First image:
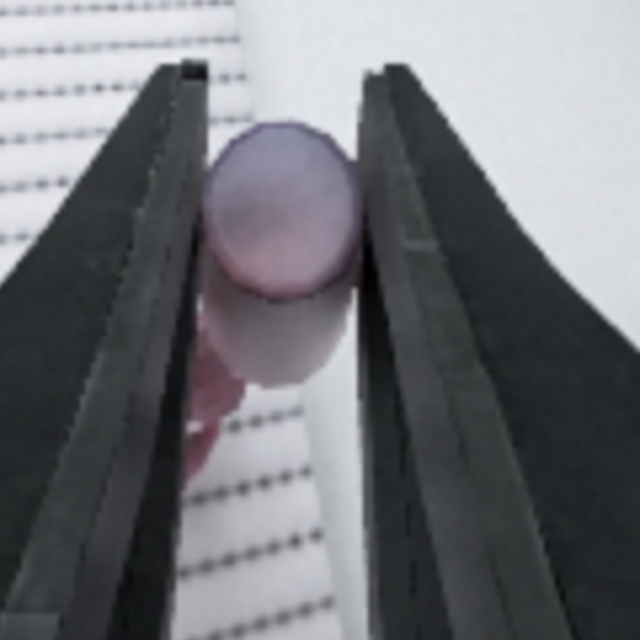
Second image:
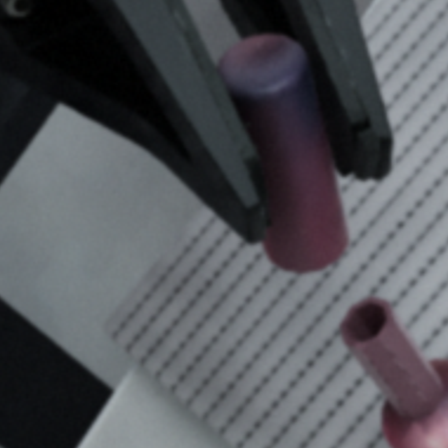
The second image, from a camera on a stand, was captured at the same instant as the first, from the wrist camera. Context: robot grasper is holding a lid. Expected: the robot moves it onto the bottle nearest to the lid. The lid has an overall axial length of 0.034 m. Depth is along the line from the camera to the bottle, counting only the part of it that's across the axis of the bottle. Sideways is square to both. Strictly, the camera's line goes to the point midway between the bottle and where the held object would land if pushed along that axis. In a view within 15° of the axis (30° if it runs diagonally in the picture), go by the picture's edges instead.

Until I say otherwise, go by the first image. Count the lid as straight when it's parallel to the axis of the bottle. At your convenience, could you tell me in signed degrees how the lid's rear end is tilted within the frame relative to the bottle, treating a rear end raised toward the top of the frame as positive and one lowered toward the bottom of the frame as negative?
+10°

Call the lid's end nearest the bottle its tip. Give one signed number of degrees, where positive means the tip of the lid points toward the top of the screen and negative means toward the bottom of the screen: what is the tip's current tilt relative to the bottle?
-10

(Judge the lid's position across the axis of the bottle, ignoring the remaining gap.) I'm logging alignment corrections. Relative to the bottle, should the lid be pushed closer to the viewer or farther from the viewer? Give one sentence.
It should be pushed closer to the viewer.

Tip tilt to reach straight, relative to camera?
14° toward the camera.

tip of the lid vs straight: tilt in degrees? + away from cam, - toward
+14°

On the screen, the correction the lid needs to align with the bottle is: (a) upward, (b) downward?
(b) downward

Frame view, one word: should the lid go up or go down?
down

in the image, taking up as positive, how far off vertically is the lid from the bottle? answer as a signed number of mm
+2 mm
